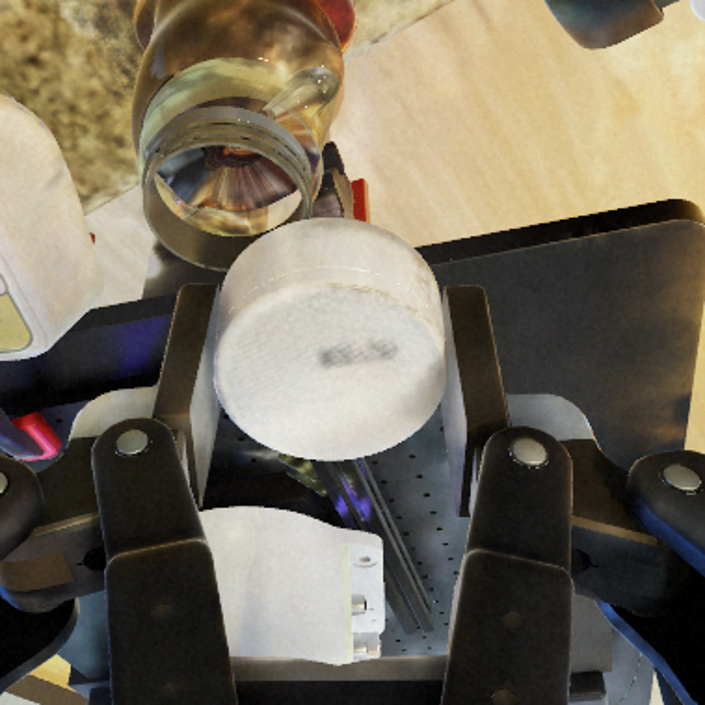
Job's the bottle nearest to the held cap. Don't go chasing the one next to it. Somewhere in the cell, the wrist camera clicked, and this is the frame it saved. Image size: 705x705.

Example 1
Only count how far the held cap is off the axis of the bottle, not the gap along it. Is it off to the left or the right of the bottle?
right
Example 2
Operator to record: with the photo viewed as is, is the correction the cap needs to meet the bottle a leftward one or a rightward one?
Leftward
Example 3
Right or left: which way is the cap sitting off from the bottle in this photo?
right
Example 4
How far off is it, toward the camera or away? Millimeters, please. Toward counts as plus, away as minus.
-2 mm
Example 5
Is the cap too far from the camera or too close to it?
Too far from the camera, by 2 mm.
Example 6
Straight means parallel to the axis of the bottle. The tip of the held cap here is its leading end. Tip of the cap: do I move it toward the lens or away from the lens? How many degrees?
Toward the lens, 10.3°
